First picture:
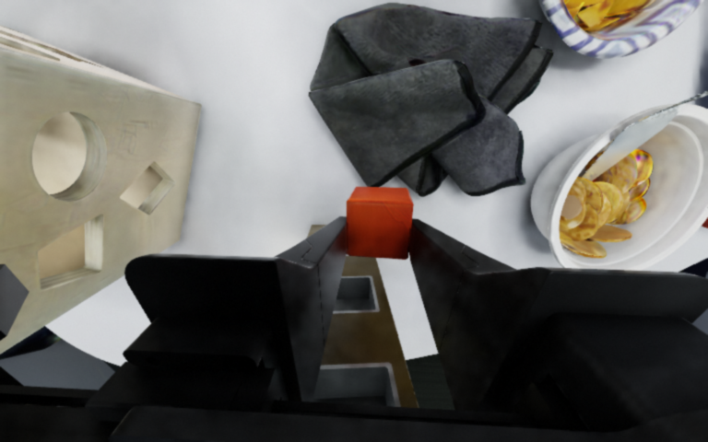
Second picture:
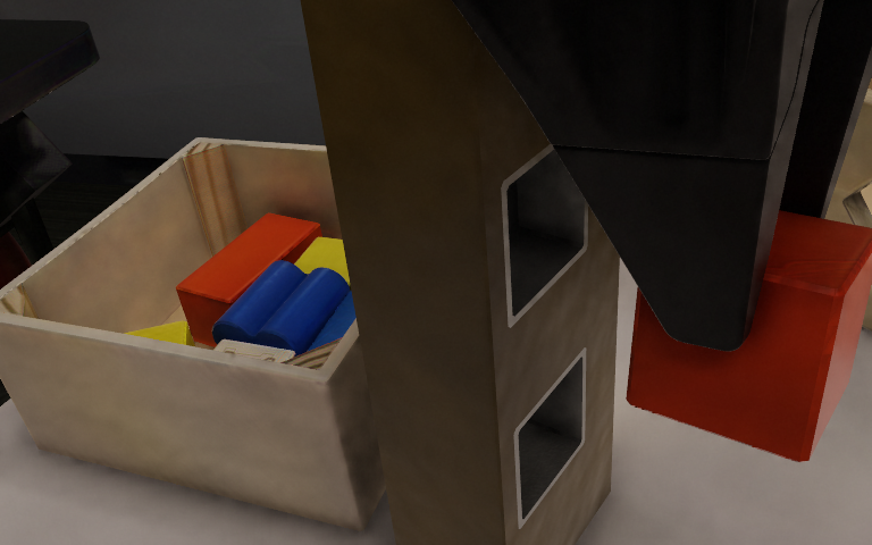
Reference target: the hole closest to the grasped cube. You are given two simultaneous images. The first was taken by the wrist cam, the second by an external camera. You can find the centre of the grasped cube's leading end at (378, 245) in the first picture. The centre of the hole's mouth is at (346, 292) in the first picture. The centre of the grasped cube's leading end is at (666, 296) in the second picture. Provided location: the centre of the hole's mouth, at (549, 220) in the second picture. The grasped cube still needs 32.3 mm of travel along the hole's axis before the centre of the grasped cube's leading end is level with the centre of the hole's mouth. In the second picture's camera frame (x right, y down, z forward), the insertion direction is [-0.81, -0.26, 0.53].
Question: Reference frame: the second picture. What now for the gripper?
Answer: Roll the grasped cube 10.6° counterclockwise, as seen from its tail end. Move the grasped cube 8 mm up in the image and 15 mm farther from the camera. Then guide it straight in.
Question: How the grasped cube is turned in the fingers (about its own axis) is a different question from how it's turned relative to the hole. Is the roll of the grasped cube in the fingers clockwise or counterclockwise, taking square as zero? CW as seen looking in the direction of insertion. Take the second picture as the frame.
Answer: Clockwise
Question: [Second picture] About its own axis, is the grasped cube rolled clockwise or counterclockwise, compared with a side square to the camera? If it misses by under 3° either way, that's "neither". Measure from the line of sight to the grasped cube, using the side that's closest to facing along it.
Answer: Counterclockwise
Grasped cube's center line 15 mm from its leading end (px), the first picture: (379, 219)
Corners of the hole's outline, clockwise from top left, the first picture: (322, 278), (369, 277), (376, 309), (317, 311)
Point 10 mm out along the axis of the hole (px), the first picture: (346, 278)
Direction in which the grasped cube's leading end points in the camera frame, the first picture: [0.00, 0.93, 0.37]
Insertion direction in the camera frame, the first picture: [0.00, 0.94, 0.34]
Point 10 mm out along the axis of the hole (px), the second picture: (593, 231)
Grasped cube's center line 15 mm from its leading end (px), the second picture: (755, 319)
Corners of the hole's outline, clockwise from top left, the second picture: (506, 187), (585, 124), (584, 246), (512, 318)
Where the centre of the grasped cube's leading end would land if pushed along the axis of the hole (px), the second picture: (504, 249)
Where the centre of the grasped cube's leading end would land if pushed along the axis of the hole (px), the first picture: (375, 294)
